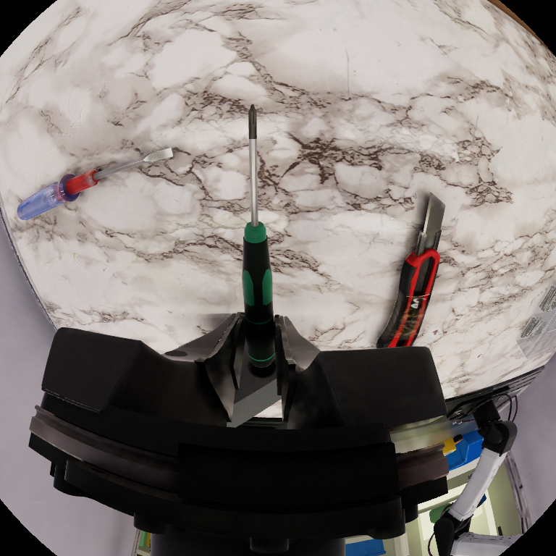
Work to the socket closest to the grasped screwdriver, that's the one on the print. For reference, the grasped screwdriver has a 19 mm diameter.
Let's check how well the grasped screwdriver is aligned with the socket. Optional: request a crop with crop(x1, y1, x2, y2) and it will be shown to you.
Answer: crop(220, 280, 350, 410)
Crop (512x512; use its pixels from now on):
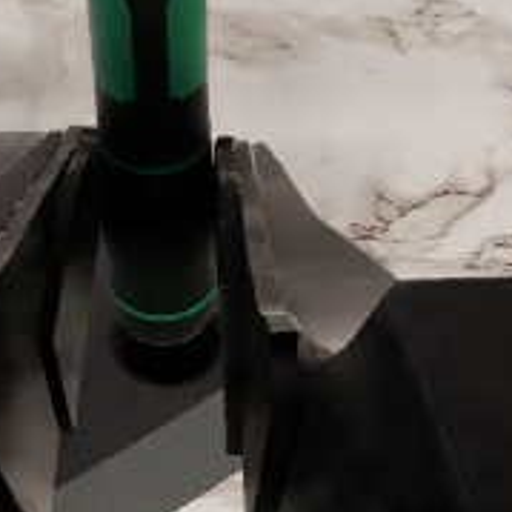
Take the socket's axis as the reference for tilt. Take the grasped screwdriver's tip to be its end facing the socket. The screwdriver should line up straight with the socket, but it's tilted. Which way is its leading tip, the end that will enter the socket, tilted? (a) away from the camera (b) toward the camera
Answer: a
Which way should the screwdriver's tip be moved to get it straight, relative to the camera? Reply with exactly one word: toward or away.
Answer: toward
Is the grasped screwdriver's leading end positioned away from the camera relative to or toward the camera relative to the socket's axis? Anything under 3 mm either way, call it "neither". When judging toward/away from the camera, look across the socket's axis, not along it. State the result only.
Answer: neither
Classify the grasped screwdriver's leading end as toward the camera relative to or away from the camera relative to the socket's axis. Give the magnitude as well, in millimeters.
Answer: toward, 2 mm
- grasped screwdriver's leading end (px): [164, 308]
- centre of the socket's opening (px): [168, 338]
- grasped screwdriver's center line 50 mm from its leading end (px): [153, 121]
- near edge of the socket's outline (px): [171, 383]
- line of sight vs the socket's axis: 35°
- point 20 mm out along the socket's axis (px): [163, 274]
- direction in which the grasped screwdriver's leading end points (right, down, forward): [-0.02, 0.77, 0.64]
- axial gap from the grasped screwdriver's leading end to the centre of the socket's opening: 12 mm
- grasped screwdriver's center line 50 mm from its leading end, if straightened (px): [151, 100]
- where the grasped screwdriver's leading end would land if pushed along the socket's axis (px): [167, 346]
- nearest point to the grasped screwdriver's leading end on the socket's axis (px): [165, 301]
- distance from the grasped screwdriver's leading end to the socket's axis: 2 mm
